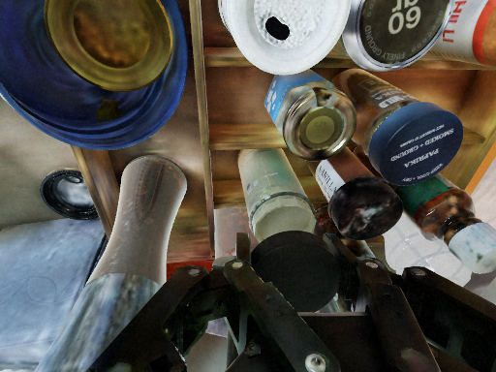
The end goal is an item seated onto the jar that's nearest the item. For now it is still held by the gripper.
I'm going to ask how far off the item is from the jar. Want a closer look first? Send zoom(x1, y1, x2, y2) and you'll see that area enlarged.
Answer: zoom(170, 140, 360, 330)
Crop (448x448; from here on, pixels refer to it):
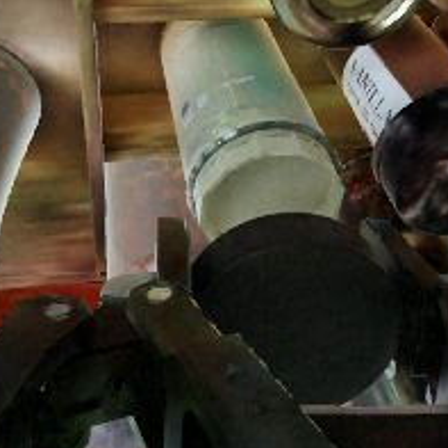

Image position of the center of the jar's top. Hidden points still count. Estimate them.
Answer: (271, 208)

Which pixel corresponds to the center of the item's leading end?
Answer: (282, 302)

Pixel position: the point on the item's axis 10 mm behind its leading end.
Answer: (291, 331)

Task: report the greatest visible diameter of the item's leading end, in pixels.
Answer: 209

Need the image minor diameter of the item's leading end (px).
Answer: 167

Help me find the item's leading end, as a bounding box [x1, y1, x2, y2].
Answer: [179, 212, 385, 382]

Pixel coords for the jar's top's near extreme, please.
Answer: (254, 154)

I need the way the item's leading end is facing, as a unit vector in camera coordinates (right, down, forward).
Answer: [-0.06, -0.37, 0.93]

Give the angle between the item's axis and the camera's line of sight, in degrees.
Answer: 41

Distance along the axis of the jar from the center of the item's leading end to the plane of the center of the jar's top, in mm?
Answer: 38 mm

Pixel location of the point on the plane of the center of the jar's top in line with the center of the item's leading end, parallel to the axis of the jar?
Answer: (248, 193)

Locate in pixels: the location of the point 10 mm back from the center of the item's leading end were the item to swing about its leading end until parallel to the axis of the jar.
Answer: (294, 338)

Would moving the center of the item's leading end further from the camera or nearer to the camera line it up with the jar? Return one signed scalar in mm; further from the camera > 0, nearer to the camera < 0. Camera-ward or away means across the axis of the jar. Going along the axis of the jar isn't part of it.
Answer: 8

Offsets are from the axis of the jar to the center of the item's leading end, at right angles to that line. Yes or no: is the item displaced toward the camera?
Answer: Yes

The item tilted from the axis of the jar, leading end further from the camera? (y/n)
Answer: Yes

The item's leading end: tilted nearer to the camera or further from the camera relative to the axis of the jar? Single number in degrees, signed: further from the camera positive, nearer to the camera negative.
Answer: 14
